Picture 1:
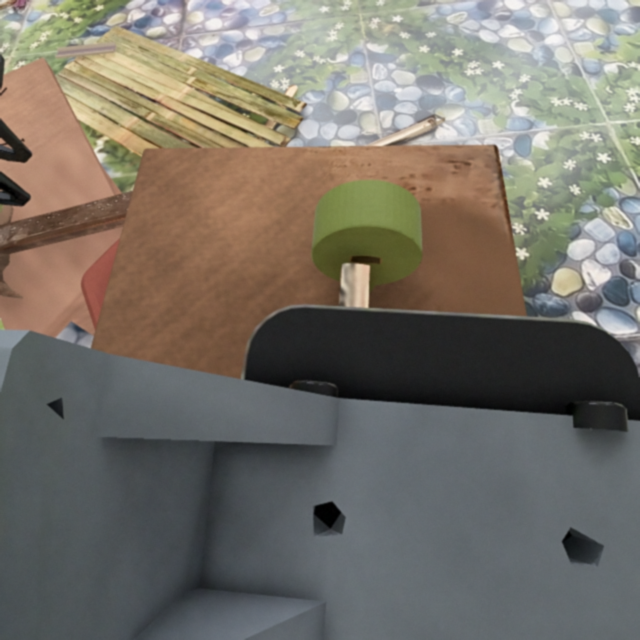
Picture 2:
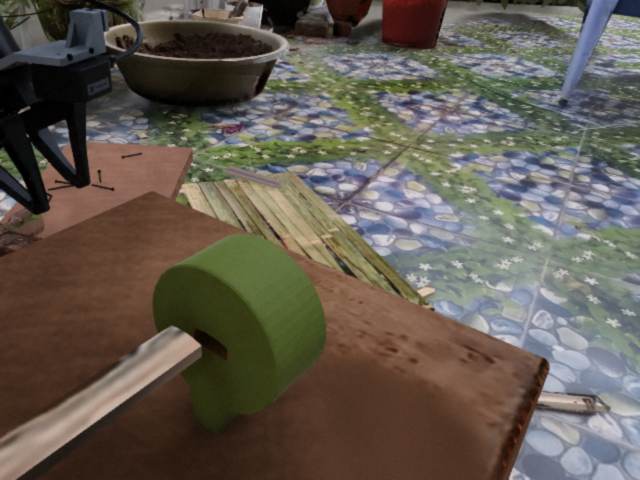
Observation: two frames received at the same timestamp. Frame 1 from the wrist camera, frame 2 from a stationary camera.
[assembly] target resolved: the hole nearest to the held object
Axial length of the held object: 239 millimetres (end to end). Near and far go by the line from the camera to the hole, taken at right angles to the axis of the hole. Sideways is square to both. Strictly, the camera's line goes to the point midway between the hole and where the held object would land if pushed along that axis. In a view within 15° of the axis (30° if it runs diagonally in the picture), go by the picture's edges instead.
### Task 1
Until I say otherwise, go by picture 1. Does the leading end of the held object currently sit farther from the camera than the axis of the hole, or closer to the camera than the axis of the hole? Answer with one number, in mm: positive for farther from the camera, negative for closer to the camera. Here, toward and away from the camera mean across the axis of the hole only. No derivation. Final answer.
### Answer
-2.5
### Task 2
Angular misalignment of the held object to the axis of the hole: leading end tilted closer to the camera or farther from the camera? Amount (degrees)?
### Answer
0°
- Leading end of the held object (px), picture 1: (355, 266)
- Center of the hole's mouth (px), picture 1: (366, 259)
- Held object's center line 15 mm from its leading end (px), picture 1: (354, 296)
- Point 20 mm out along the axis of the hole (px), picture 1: (364, 297)
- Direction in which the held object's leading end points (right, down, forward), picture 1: [0.07, -0.91, 0.40]
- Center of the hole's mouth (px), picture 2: (210, 342)
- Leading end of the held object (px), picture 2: (186, 339)
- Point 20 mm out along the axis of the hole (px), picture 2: (159, 380)
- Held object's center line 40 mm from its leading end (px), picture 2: (64, 423)
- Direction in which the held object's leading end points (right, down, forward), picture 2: [0.57, -0.38, 0.73]
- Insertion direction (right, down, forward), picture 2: [0.56, -0.38, 0.74]
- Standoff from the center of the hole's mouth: 5.4 mm
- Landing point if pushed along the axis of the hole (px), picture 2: (199, 330)
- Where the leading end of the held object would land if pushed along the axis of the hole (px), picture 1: (356, 256)
